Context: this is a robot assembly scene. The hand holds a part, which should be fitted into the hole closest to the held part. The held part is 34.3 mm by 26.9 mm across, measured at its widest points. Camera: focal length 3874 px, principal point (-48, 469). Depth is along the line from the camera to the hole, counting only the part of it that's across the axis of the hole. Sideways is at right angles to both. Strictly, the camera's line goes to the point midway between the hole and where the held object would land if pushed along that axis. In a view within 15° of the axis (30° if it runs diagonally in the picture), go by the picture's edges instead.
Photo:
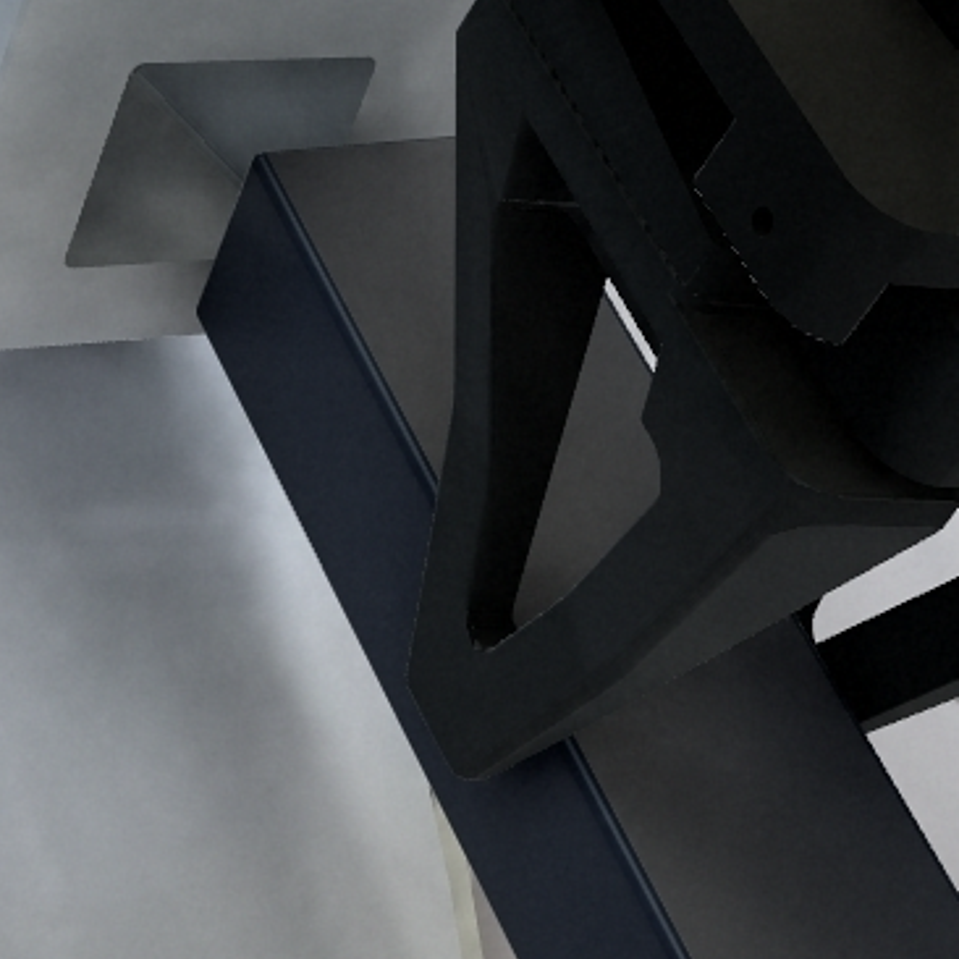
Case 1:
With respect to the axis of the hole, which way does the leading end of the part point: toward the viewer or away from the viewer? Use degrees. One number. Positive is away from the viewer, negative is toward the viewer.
-1
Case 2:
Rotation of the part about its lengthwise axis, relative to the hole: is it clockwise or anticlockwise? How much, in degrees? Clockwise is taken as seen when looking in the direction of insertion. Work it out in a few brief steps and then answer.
Across its leading end, its midline runs from (218, 230) to (478, 206)
Matched to the hole, that would run from (226, 215) to (470, 222)
So it's rolled about 9° anticlockwise
=> Anticlockwise, 9 degrees
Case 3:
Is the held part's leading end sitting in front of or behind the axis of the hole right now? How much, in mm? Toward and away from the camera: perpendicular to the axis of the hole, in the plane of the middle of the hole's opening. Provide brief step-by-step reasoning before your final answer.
Leading end at (350, 218), hole at (221, 162)
Gap along the axis ≈ 6.2 mm
Pushed straight in, it lands at (322, 189)
Its miss has a component of 89.5 px away from the viewer
Scale that way ≈ 5.56 px/mm
Offset = 89.5 / 5.56 = 16.1 mm
=> Behind, 16.1 mm
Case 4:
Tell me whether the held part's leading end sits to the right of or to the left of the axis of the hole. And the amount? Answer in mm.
Right, 6.3 mm
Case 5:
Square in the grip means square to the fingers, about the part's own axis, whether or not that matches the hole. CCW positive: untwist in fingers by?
-11°
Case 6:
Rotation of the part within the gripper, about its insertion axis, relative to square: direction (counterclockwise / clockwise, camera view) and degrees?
counterclockwise, 11°
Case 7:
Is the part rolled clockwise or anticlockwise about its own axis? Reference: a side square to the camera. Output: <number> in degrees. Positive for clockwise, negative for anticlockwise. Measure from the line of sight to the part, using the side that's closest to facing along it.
36
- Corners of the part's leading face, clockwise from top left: (250, 146), (514, 124), (444, 285), (188, 311)
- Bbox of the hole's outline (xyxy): [60, 56, 379, 269]
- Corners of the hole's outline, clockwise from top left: (133, 63), (379, 56), (302, 253), (60, 269)
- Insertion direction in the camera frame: [-0.47, -0.60, 0.64]
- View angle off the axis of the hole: 49 degrees
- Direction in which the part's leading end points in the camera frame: [-0.32, -0.74, 0.59]
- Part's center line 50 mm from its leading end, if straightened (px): (598, 477)
